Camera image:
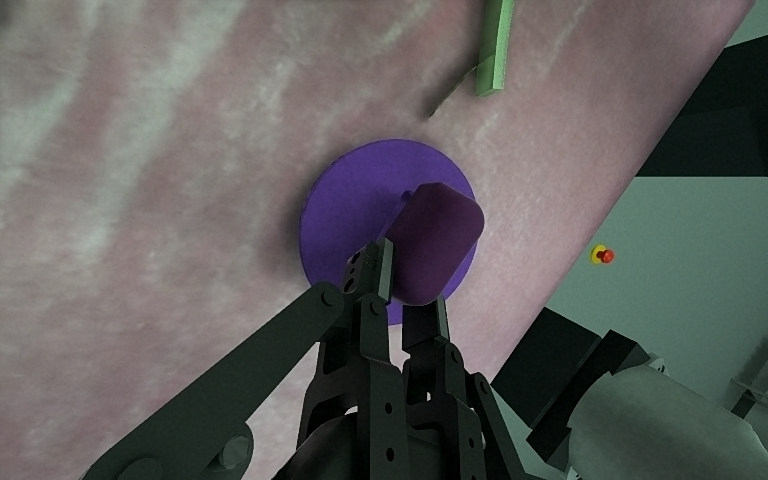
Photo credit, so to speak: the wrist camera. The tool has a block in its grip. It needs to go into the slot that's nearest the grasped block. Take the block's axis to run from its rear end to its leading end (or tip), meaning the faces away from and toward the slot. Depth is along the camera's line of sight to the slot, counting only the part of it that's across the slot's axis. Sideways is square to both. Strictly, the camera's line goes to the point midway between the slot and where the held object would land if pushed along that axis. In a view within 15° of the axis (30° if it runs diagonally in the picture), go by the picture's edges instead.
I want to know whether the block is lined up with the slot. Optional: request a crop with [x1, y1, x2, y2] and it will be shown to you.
[280, 110, 480, 310]
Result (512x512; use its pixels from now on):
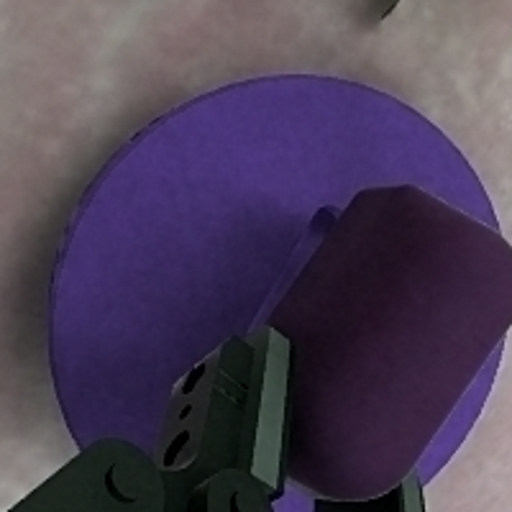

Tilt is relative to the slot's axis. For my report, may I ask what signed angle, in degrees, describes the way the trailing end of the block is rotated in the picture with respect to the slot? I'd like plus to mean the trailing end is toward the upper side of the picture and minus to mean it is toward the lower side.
+5°

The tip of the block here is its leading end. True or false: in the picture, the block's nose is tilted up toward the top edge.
False

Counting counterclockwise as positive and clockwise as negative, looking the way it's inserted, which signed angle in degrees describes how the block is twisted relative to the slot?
-8°

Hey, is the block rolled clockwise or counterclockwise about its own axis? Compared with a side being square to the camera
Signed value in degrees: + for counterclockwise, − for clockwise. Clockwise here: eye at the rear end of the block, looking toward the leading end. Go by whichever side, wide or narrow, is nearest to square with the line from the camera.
-17

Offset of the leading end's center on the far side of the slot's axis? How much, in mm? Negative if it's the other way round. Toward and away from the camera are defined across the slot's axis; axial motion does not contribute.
-7

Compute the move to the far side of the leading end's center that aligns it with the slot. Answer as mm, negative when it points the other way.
7

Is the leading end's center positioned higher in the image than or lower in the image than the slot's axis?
higher

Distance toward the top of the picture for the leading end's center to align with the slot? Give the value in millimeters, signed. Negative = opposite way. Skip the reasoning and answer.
-3

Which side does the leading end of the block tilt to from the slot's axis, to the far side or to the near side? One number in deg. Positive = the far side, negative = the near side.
-1
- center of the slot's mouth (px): [304, 333]
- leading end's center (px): [327, 330]
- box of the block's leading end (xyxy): [196, 178, 444, 477]
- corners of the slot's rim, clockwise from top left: [323, 197], [406, 253], [285, 458], [197, 416]
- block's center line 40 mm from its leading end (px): [431, 367]
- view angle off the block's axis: 28 degrees
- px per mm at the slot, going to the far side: 3.4
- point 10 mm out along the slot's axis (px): [318, 342]
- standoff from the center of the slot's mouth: 25 mm
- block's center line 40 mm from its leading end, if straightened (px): [418, 383]
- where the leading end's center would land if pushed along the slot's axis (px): [289, 308]
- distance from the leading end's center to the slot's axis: 8 mm
